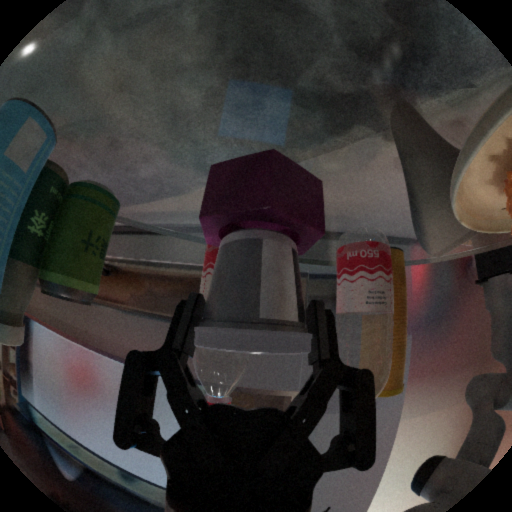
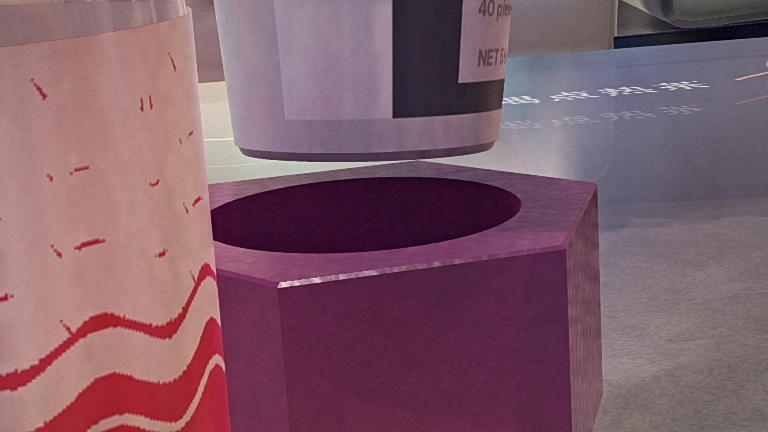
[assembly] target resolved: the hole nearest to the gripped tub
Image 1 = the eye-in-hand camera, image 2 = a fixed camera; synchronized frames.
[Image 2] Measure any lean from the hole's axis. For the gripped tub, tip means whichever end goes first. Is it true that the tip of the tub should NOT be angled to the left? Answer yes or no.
yes
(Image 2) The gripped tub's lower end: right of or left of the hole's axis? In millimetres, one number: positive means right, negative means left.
2
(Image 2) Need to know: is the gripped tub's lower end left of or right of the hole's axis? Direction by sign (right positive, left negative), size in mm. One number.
2
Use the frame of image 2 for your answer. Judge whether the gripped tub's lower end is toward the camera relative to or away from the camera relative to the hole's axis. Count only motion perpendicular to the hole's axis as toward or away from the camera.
Away
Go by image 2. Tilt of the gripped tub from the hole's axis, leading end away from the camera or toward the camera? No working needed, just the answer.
Toward
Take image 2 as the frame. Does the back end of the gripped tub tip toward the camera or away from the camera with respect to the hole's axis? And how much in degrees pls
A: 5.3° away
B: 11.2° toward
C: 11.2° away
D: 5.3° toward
A
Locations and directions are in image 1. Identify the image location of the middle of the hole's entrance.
(259, 239)
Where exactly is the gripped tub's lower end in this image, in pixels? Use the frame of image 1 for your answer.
(258, 246)
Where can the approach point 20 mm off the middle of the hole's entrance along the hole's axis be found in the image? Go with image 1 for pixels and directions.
(256, 265)
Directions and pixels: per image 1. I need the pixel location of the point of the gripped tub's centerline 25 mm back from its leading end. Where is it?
(256, 281)
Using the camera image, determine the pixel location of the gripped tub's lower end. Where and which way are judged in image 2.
(367, 149)
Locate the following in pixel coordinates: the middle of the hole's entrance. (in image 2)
(360, 210)
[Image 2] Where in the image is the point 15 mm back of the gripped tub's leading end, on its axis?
(365, 72)
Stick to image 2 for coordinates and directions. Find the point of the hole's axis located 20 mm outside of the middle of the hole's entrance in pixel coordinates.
(353, 106)
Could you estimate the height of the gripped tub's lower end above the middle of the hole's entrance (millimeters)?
10
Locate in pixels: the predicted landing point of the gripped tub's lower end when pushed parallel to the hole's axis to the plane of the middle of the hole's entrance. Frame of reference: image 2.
(370, 197)
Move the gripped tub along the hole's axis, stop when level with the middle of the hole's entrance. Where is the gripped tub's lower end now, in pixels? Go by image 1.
(259, 233)
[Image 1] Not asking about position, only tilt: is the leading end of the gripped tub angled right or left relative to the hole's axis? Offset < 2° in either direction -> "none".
none
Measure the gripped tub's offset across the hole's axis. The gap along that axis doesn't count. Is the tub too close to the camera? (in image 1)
Yes.
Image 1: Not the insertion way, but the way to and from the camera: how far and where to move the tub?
12 mm farther from the camera
